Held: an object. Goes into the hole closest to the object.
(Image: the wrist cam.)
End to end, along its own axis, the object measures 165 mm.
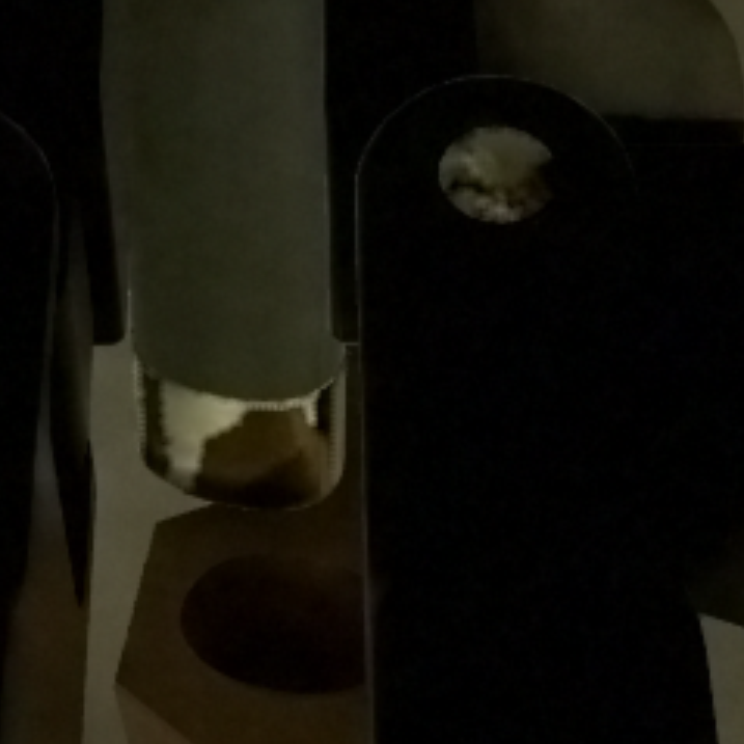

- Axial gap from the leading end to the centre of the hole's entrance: 9.3 mm
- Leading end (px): [239, 459]
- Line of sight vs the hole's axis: 29 deg

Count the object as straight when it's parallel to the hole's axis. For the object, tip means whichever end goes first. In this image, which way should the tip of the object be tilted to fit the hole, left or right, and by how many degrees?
Right, 4 degrees

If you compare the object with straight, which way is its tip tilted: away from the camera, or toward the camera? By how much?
Away from the camera, 3 degrees

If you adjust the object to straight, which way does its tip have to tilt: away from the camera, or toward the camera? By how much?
Toward the camera, 3 degrees
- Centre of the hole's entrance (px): [289, 622]
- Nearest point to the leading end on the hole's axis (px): [279, 560]
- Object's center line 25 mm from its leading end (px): [236, 275]
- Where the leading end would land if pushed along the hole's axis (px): [250, 522]
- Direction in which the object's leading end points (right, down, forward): [0.03, 0.67, 0.74]

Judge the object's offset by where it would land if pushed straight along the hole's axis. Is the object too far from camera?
Yes
